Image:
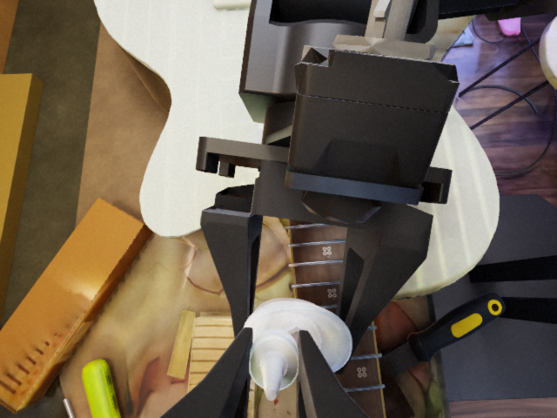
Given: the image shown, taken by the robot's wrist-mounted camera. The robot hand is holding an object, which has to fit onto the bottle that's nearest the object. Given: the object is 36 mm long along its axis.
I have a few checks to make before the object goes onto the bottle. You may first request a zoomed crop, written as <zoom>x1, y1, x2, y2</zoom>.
<zoom>220, 268, 370, 418</zoom>
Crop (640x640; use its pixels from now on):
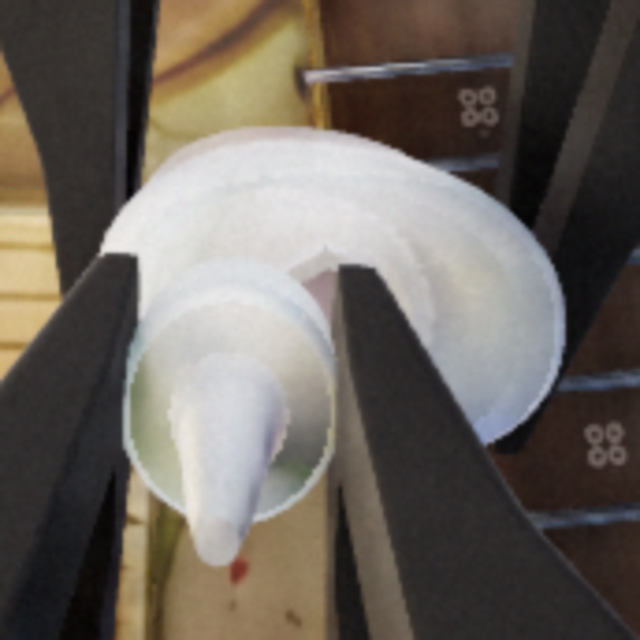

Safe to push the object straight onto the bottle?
Not yet. Swing the object's tail end 4 deg toward the top of the picture, pivoting on its leading end. Move the object 8.2 mm to the right and 2.1 mm toward the top of the picture. Then slide it straight on.

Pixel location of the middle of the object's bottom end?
(233, 366)

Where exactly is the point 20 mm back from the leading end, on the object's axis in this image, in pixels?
(226, 448)

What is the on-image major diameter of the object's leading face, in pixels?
221 px

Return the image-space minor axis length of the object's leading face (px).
205 px

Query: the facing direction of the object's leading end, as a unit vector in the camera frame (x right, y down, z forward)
[0.01, 0.19, 0.98]

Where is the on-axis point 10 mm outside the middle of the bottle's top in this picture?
(340, 352)

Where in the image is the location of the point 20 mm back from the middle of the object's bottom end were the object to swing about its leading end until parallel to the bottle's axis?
(228, 426)

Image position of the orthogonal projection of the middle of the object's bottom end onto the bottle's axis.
(335, 338)

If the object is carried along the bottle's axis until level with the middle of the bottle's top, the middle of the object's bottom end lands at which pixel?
(234, 356)
